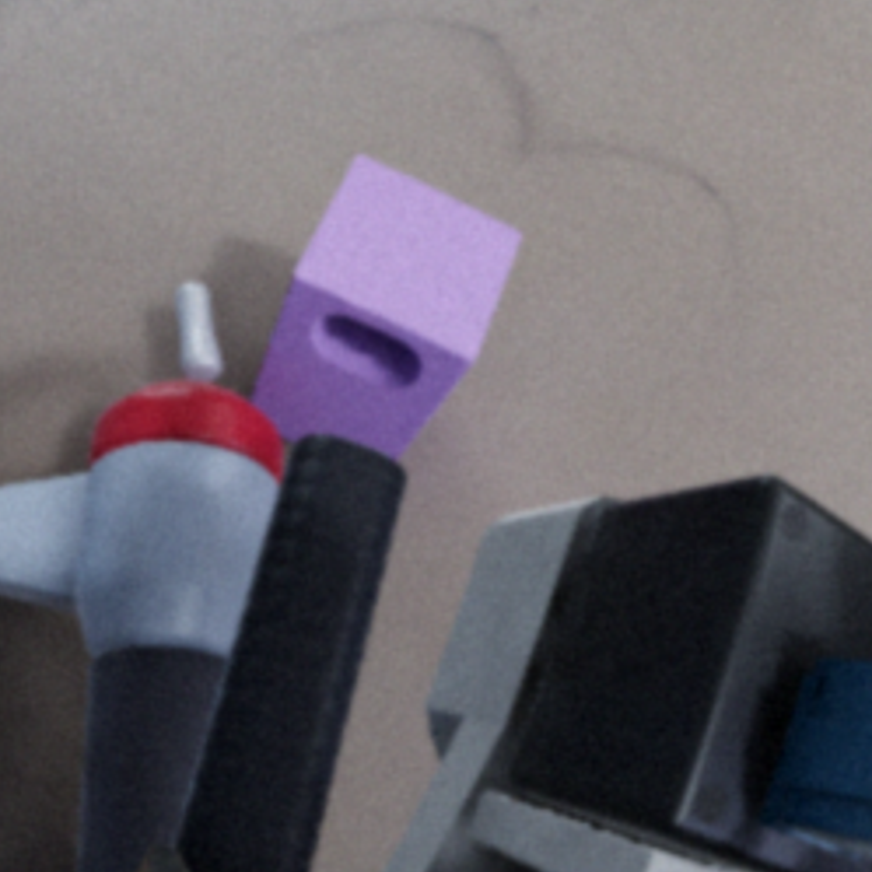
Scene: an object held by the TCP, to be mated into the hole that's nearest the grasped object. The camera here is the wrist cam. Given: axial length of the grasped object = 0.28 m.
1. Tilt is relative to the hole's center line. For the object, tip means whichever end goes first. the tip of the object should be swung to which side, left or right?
right

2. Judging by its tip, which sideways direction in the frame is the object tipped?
Left

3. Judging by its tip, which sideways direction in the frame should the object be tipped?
Right

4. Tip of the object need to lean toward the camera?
Yes

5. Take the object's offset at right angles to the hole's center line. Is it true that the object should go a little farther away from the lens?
Yes

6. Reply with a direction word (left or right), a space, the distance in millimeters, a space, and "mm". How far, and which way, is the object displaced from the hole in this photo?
right 7.4 mm

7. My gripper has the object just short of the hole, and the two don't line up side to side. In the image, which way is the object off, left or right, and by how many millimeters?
Right, 7.4 mm

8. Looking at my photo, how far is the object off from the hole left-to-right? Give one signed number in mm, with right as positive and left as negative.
+7.4 mm
